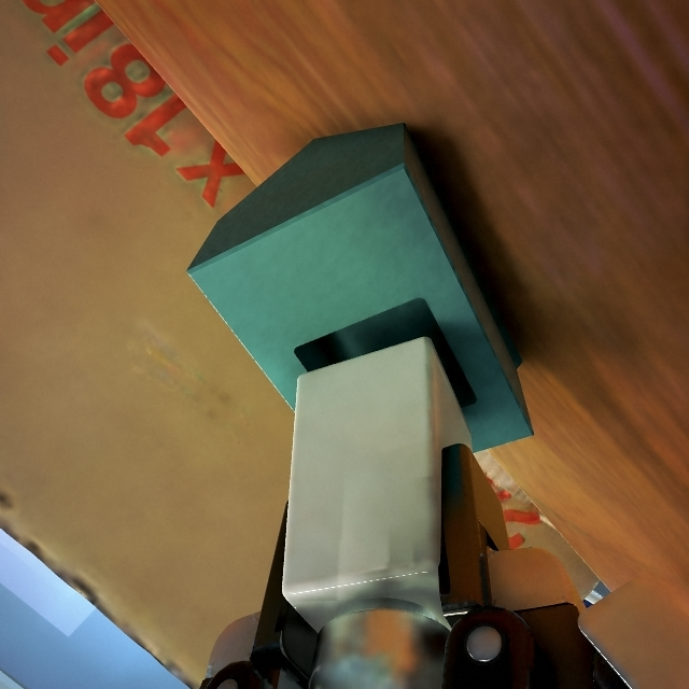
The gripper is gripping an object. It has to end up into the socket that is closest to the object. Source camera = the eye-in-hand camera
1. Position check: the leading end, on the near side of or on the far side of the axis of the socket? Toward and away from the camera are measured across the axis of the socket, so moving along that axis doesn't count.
Far side
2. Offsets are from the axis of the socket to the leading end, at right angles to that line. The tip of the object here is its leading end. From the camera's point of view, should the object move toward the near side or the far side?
Toward the near side.
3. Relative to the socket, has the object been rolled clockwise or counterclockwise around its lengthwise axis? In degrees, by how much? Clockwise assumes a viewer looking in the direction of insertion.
Clockwise, 5°
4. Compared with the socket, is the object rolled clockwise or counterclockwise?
Clockwise
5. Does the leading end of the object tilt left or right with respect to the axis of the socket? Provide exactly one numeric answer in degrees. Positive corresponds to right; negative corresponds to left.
-1
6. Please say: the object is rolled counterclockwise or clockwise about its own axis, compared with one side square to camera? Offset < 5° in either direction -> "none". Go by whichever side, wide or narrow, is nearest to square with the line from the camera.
Counterclockwise
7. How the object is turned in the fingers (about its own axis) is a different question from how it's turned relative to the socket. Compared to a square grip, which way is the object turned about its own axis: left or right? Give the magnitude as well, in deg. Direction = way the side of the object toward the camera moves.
Right, 6°
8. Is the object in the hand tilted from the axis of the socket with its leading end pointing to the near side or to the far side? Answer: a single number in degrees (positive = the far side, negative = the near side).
-1
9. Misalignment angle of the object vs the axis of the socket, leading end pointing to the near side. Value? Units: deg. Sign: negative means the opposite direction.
1
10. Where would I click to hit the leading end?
[386, 403]
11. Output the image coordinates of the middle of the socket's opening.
[387, 376]
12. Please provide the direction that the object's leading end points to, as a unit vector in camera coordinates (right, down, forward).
[0.06, -0.60, 0.80]
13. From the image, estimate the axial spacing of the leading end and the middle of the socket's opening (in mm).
4.7 mm
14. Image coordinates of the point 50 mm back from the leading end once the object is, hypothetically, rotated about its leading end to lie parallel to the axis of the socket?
[382, 581]
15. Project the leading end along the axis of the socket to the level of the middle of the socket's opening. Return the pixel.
[386, 391]
